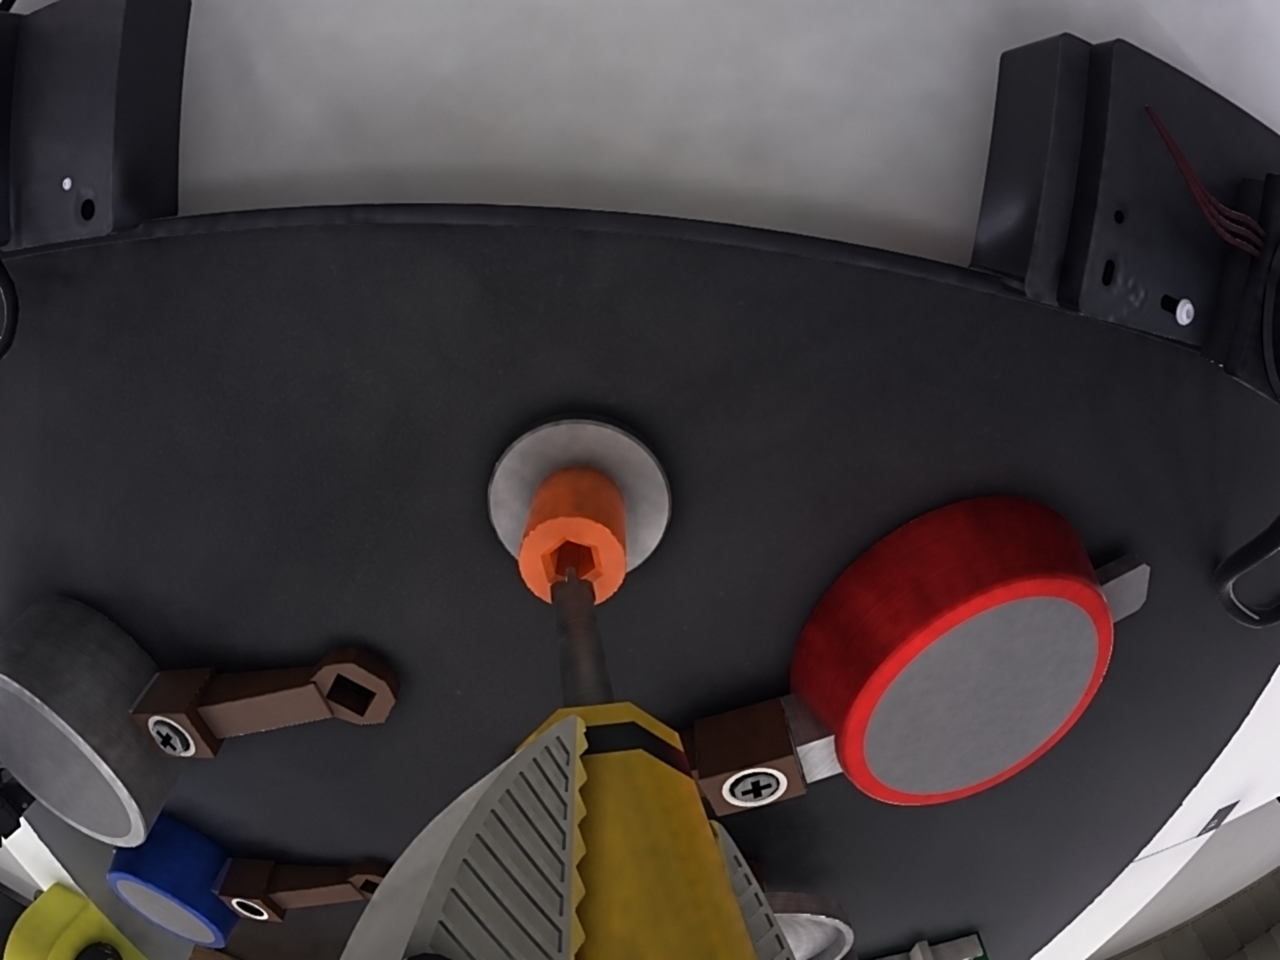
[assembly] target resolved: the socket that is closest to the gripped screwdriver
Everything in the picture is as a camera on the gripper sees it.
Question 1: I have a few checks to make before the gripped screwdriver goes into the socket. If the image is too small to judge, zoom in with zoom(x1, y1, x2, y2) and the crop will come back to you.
zoom(450, 450, 670, 670)
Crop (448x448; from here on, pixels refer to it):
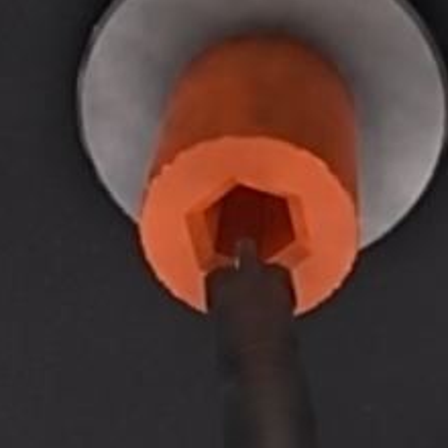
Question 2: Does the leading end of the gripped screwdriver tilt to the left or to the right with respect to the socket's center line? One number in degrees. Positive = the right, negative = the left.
-6
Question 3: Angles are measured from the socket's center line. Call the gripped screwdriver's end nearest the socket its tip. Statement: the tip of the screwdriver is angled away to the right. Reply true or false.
false
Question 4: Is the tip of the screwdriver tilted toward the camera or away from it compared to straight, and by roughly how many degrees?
Away from the camera, 9°
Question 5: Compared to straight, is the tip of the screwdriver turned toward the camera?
No
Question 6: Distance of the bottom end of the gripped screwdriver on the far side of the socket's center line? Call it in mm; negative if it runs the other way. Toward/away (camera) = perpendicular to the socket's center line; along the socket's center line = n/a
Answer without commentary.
-2
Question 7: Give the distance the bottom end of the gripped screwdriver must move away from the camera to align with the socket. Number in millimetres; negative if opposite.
2
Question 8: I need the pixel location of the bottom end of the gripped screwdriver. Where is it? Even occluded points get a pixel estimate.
[246, 270]
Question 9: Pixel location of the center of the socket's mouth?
[248, 234]
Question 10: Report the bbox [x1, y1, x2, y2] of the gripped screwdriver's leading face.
[201, 229, 291, 310]
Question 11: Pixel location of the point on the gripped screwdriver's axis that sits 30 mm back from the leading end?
[265, 403]
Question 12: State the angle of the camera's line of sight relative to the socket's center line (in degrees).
33 deg
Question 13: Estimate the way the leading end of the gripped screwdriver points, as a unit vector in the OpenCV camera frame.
[-0.16, -0.28, 0.95]
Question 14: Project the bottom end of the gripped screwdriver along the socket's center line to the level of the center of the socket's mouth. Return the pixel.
[252, 219]
